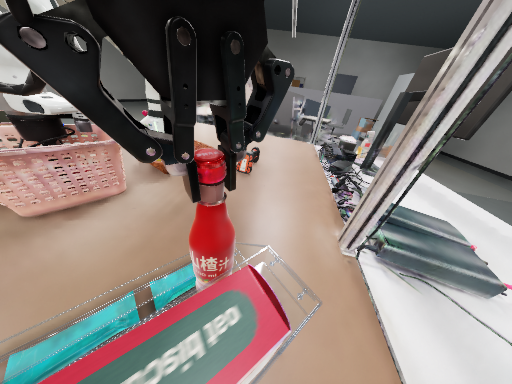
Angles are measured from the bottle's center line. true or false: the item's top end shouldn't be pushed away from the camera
false
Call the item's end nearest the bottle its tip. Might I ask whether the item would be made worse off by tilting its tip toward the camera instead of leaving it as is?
No
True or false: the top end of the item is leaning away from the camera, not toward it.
False
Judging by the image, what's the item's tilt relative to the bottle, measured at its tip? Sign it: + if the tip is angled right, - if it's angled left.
3°
